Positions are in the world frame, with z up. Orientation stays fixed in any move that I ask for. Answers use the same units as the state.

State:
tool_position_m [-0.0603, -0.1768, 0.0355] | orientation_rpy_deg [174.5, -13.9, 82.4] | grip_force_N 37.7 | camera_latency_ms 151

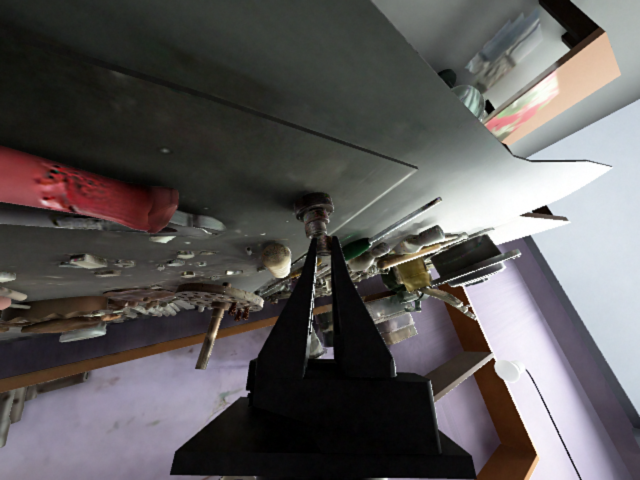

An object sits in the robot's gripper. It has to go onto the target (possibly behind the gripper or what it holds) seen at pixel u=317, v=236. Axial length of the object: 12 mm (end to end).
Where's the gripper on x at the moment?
-0.0603
